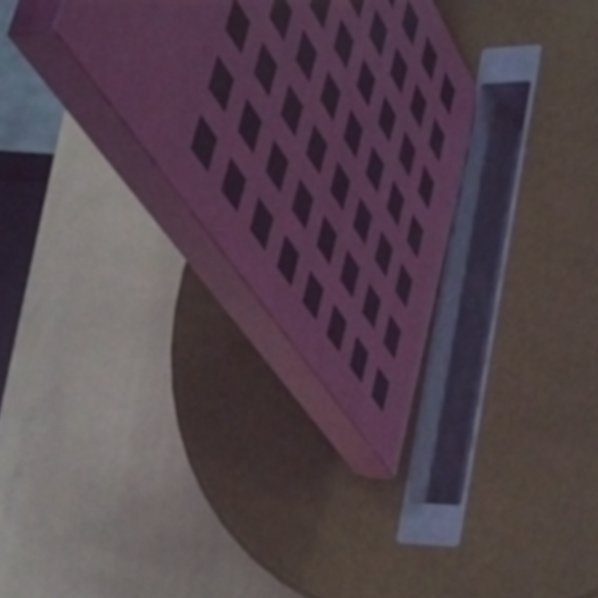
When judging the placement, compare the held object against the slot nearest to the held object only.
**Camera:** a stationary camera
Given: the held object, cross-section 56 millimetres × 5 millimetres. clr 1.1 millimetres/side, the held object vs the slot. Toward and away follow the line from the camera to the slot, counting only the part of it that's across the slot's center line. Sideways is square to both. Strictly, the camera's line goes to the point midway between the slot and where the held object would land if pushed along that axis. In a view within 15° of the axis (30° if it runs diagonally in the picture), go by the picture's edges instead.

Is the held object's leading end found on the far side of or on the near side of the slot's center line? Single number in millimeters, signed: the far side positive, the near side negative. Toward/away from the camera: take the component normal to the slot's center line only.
0.6

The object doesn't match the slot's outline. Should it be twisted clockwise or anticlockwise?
clockwise

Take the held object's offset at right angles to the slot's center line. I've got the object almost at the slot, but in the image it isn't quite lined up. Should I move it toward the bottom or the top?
top

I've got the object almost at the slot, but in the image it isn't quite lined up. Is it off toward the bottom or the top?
bottom

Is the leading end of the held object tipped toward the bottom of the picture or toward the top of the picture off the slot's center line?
down
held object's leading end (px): (425, 284)
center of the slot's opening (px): (471, 286)
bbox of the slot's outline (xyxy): [407, 80, 531, 505]
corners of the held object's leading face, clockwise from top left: (449, 107), (479, 105), (398, 479), (366, 478)
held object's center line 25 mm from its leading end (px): (355, 170)
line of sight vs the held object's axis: 38 deg
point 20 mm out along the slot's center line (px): (407, 223)
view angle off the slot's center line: 32 deg
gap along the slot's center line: 7.2 mm
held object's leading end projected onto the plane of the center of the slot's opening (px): (447, 305)
